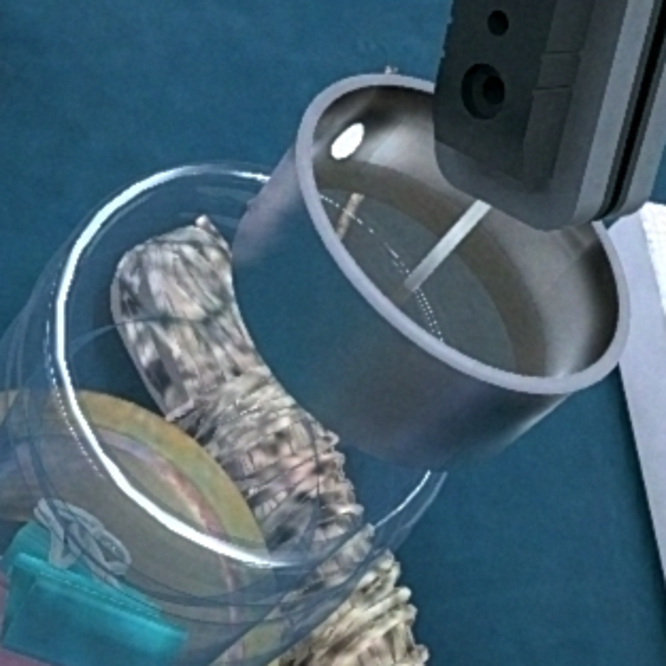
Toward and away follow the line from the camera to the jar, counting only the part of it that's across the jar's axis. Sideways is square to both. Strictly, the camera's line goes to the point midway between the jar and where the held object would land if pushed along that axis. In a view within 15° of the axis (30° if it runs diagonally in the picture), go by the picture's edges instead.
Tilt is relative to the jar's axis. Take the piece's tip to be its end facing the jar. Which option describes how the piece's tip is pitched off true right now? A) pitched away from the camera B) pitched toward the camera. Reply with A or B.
B
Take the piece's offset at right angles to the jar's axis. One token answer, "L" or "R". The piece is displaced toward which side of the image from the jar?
R
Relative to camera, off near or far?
Far
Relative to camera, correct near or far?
Near
